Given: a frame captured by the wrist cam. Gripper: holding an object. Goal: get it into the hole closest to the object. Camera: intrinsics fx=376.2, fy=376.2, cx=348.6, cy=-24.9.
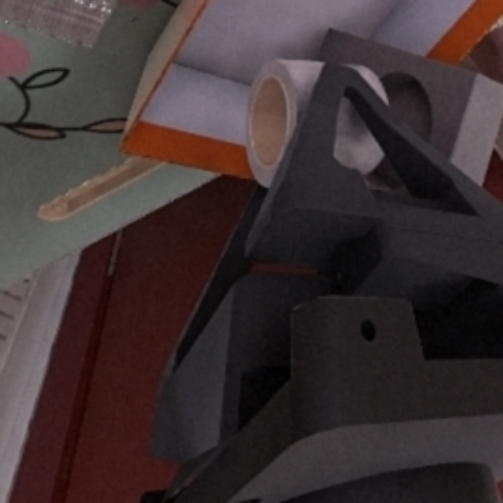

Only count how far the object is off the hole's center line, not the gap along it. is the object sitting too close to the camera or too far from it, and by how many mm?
too far from the camera, 3 mm

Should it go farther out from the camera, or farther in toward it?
Farther in toward the camera, 3 mm.

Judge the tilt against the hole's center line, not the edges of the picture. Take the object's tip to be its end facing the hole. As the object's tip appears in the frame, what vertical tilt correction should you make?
Tip tilted down

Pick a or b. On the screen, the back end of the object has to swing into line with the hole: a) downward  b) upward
b

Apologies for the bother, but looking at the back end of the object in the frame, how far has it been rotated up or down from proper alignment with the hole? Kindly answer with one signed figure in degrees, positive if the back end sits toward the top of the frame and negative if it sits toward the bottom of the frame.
-14.1°
